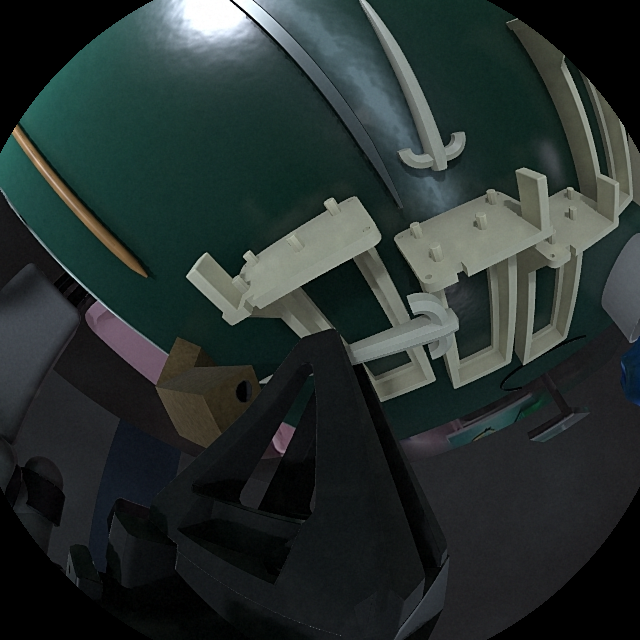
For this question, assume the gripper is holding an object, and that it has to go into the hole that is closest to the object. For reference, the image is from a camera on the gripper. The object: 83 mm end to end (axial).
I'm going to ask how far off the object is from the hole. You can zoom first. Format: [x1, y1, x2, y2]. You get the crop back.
[210, 350, 310, 450]
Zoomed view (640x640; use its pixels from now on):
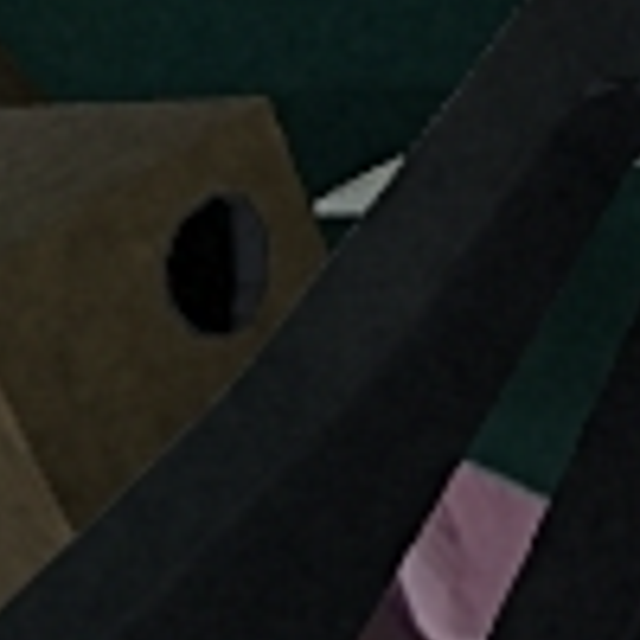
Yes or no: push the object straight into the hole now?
No. Tilt the object's back end 13° toward the bottom of the picture and 6° to the near side, pivoting on its leading end. Shift the object 4.2 mm toward the bottom of the picture and 6.1 mm to the near side. Then guide it straight in.
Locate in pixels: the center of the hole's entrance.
[219, 264]
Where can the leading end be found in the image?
[319, 207]
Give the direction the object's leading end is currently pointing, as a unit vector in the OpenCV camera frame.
[-0.86, 0.34, 0.38]
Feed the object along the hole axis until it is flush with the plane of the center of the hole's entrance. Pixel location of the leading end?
[288, 206]
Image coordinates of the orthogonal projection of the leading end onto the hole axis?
[251, 266]
